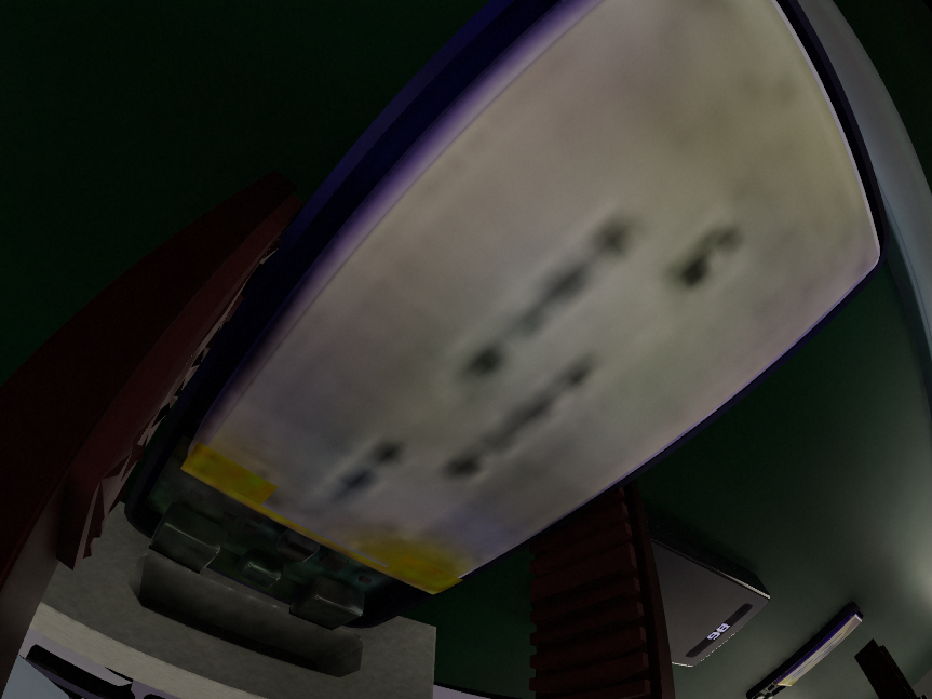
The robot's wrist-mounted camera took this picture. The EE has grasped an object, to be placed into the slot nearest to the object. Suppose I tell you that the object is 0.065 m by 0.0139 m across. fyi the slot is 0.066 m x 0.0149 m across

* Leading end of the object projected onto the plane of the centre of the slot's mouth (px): x=232, y=598
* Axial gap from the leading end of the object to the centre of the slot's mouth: 18 mm

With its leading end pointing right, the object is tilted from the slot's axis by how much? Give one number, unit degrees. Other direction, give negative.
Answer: -10

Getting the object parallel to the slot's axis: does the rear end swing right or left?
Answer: Left

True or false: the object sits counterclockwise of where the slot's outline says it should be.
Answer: True.

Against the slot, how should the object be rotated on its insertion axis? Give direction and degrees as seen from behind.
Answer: Clockwise 2°

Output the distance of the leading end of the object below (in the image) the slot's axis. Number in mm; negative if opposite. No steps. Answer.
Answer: -5

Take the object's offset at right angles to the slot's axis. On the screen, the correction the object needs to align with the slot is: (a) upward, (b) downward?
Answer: (b) downward
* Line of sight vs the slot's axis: 22°
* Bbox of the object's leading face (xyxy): [126, 495, 354, 637]
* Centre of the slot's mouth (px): x=249, y=622
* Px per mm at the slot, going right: 3.7
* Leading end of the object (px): x=250, y=573
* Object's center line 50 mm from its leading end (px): x=385, y=462
